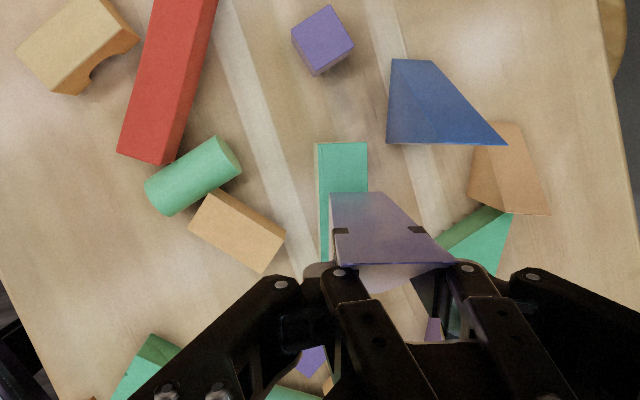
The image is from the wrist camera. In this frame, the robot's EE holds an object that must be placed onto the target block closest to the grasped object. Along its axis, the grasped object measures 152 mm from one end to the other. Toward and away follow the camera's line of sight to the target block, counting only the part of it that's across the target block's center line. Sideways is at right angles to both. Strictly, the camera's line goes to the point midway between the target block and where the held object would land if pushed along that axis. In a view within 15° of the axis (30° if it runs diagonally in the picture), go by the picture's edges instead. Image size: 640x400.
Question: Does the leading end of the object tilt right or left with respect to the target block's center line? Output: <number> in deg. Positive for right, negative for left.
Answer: 1

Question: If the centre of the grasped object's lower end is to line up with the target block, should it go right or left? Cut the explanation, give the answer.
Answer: left

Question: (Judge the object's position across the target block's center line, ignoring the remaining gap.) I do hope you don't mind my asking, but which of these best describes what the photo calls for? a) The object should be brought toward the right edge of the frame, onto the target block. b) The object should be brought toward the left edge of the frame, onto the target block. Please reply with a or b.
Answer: b

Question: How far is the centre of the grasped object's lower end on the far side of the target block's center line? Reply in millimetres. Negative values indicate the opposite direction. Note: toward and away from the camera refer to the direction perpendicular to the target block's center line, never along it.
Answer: -2.2

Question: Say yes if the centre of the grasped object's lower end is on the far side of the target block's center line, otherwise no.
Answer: no

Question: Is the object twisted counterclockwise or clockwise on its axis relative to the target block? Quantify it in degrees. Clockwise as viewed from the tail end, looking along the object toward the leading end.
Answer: clockwise, 1 deg
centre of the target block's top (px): [344, 243]
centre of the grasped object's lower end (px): [354, 243]
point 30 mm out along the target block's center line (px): [349, 255]
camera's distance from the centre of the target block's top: 29.7 cm
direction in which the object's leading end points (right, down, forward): [-0.04, -0.17, 0.98]
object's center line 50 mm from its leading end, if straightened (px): [366, 266]
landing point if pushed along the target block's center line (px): [351, 237]
